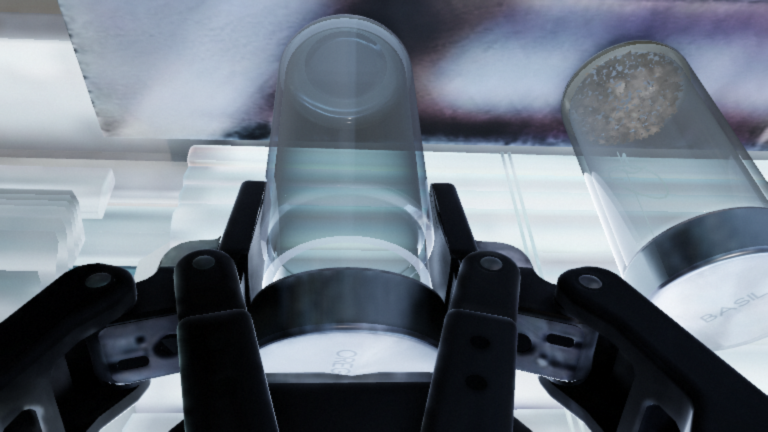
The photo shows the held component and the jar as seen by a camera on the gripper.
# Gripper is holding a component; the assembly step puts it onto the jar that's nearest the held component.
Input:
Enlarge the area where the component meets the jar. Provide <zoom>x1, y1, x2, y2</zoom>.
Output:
<zoom>150, 92, 490, 432</zoom>
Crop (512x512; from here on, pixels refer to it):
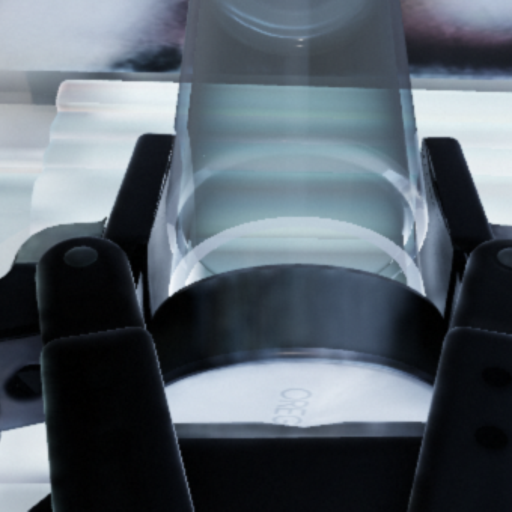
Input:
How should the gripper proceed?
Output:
Swing the component's tail end 9° to the near side, pivoting on its leading end. Shift the component 3.4 mm to the near side. Then slide it straight on.
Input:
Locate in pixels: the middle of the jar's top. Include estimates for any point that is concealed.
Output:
[297, 299]
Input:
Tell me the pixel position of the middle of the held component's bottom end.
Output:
[299, 334]
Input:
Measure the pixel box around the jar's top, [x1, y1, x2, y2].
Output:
[169, 215, 424, 367]
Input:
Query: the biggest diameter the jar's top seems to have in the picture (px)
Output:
255 px
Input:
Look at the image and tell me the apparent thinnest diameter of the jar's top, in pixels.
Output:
151 px
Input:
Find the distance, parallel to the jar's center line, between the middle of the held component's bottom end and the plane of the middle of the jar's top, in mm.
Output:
4.0 mm
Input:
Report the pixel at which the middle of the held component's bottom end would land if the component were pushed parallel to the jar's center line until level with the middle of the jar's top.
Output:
[298, 312]
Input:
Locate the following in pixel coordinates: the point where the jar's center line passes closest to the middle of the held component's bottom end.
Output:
[297, 321]
